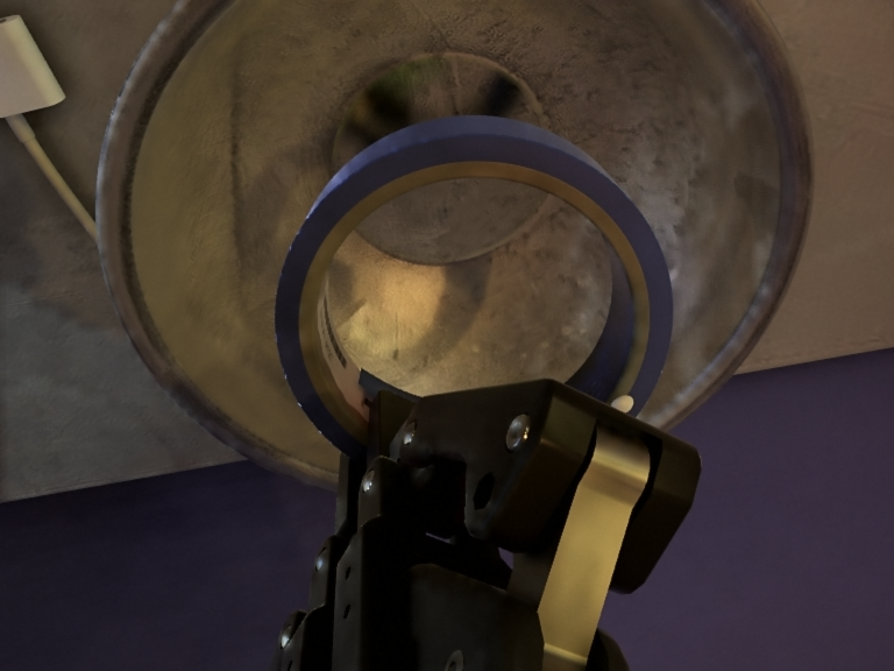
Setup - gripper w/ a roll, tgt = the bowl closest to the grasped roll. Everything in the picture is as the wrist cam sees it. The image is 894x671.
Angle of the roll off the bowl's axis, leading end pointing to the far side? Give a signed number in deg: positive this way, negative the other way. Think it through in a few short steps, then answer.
If it were straight, the roll would be seen about 35° from end-on
It's seen about 23° from end-on
Its tail end leans 35 - 23 = 12° to the near side, so its leading end points to the far side
Answer: +12

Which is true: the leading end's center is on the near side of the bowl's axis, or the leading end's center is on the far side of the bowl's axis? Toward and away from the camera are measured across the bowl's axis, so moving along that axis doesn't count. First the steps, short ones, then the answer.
Leading end at (470, 296), bowl at (466, 280)
Gap along the axis ≈ 13.8 mm
Pushed straight in, it lands at (464, 268)
Its miss has a component of 11.4 px to the near side
Scale that way ≈ 2.95 px/mm
Offset = 11.4 / 2.95 = 3.9 mm
Answer: Near side

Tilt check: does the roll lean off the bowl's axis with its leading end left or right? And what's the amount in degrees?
Right, 2°

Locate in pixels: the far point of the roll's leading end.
(497, 442)

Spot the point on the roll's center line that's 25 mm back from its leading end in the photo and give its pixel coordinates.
(474, 337)

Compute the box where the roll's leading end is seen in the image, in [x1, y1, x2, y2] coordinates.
[293, 115, 647, 443]

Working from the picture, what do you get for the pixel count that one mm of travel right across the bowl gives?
3.5

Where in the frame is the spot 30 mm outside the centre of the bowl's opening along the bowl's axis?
(478, 345)

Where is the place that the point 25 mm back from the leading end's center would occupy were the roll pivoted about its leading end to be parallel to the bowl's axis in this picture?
(482, 355)
